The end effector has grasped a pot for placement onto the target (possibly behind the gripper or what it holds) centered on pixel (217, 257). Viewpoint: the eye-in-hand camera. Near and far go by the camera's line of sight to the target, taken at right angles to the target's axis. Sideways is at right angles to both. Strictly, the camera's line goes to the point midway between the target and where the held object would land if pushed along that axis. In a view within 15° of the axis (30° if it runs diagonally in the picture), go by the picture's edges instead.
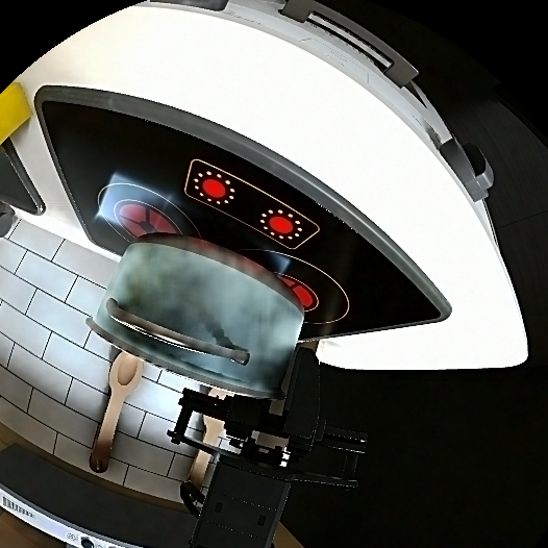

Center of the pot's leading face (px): [219, 274]
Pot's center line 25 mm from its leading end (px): [203, 313]
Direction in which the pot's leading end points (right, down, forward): [0.36, -0.93, 0.08]
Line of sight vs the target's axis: 63°
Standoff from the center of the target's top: 21 mm
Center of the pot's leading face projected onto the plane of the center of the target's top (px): [232, 247]
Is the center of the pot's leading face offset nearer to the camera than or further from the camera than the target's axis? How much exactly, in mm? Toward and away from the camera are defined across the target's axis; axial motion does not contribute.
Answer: 22 mm nearer
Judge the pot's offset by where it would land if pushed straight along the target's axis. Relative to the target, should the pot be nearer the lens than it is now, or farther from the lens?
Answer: Farther
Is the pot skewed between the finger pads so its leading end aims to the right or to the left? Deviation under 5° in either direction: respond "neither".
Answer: Right
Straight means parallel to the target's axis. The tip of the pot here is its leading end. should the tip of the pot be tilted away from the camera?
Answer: yes
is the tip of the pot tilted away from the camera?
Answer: no
